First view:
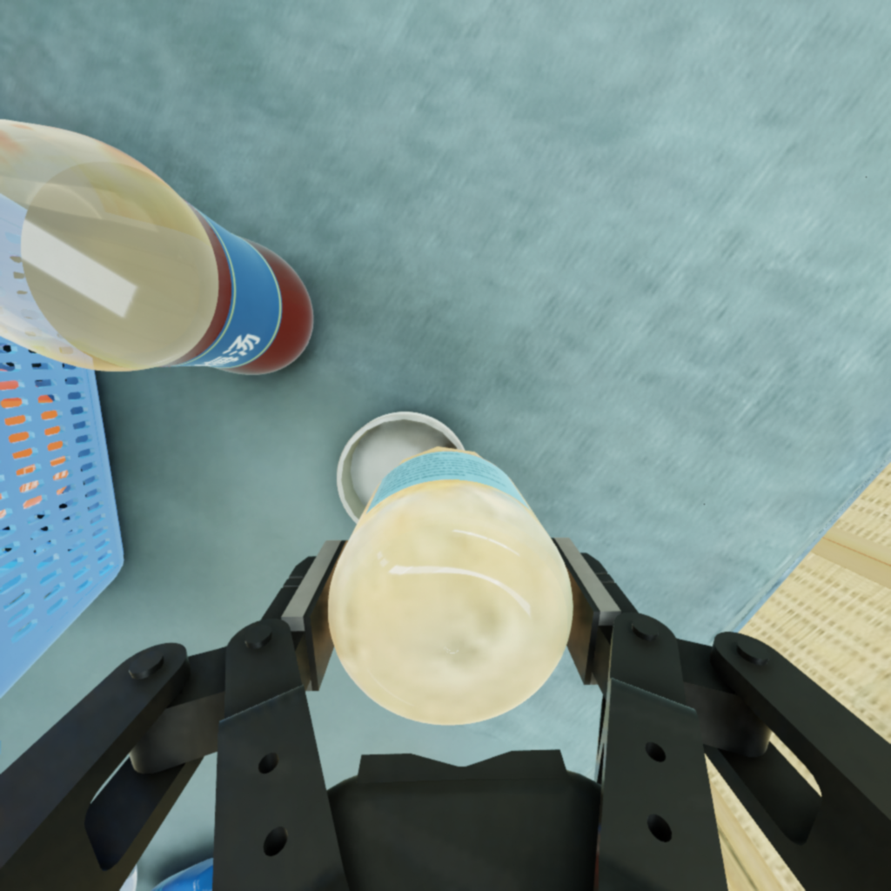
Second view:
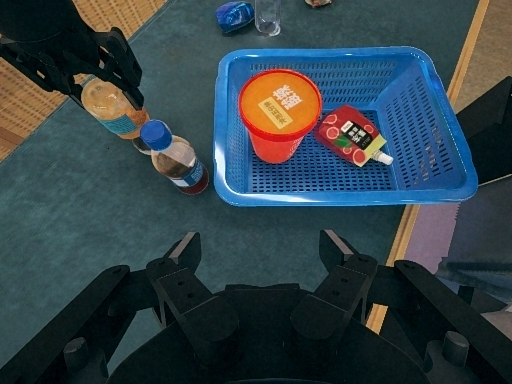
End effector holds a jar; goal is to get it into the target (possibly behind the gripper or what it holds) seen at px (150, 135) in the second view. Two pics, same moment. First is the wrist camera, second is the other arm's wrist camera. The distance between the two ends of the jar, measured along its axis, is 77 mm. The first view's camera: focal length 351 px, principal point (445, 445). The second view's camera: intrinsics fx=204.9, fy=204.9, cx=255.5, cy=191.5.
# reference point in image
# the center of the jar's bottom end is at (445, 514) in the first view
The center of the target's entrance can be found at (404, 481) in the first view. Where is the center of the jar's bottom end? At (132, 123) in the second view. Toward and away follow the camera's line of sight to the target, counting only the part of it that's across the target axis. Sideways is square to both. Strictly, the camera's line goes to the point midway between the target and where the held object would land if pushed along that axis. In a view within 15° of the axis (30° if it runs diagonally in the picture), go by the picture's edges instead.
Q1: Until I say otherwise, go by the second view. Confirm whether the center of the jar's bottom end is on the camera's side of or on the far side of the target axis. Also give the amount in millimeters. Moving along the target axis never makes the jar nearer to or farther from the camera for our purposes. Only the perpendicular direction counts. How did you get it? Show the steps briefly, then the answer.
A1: The second view: leading end at (132, 123), target at (150, 135)
The first view: leading end at (445, 514), target at (404, 481)
Let g be the gap along the axis, d the offset away from the second view's camera, and s the offset to the right in the second view
s ≈ -10.6 mm
In the second view it looks 30.8 mm out along the axis: 0.67 g + 0.74 d + 0.01 s = 30.8
In the first view it looks 22.3 mm across the axis (right is positive): 0.86 d - 0.51 s = 22.3
Solving: g = 24.4 mm, d = 19.6 mm
So: Far side, 19.6 mm
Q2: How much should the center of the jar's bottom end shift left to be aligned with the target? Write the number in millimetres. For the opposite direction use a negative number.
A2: -10.6
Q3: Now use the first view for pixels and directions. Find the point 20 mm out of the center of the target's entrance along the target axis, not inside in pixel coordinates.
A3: (399, 494)
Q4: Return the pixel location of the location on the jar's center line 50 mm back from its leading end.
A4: (449, 578)
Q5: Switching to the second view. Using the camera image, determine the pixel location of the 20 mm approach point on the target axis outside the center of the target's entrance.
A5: (145, 128)
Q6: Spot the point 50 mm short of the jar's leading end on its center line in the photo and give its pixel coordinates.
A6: (112, 103)
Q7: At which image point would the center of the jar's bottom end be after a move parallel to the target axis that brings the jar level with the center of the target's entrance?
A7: (140, 132)
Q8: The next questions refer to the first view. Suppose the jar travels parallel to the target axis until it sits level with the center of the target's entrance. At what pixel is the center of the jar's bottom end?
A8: (444, 495)
